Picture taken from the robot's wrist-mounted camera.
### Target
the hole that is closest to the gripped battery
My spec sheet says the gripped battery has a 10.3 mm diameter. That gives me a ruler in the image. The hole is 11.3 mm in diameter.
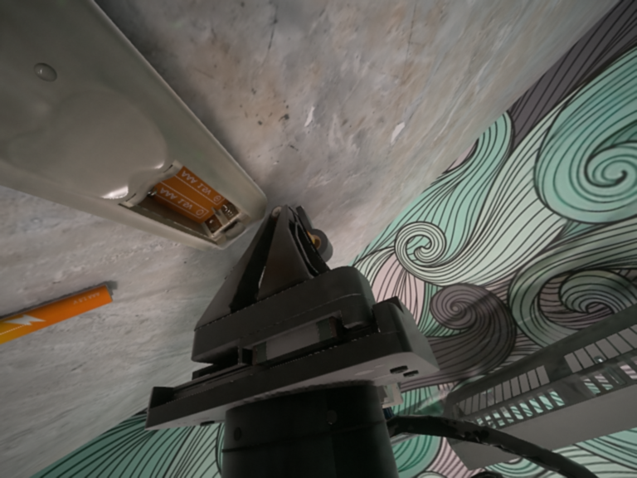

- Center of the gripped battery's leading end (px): (309, 242)
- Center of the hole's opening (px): (312, 242)
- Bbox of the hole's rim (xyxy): [306, 235, 319, 249]
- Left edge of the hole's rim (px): (305, 243)
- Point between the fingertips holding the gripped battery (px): (282, 216)
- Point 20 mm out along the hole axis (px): (307, 236)
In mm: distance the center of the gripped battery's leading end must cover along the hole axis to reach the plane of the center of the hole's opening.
Unclear from this far: about 0 to 10 mm. A closer look would settle it.
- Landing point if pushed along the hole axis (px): (311, 244)
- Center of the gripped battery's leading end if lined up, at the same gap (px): (311, 240)
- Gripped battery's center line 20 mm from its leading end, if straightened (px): (302, 235)
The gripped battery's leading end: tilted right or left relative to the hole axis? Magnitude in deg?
Right, 15.5°
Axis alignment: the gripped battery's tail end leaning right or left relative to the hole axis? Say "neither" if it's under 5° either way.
Left
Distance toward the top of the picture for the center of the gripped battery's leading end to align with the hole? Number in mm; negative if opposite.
1.4
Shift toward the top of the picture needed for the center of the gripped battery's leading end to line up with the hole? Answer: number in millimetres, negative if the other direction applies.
1.4
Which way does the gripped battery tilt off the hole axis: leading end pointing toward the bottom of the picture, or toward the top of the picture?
Down
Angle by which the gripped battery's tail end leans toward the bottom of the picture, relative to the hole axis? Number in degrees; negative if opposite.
-14.7
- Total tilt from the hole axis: 21.6°
